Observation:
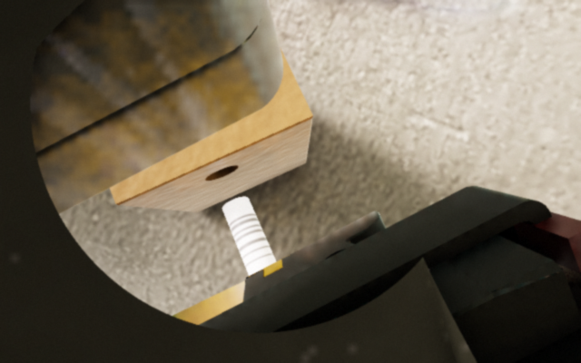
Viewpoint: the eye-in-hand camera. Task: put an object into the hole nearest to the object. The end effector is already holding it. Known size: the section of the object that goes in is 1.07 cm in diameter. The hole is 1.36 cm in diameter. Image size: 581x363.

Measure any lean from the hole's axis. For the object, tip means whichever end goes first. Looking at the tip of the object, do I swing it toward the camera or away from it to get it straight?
Toward
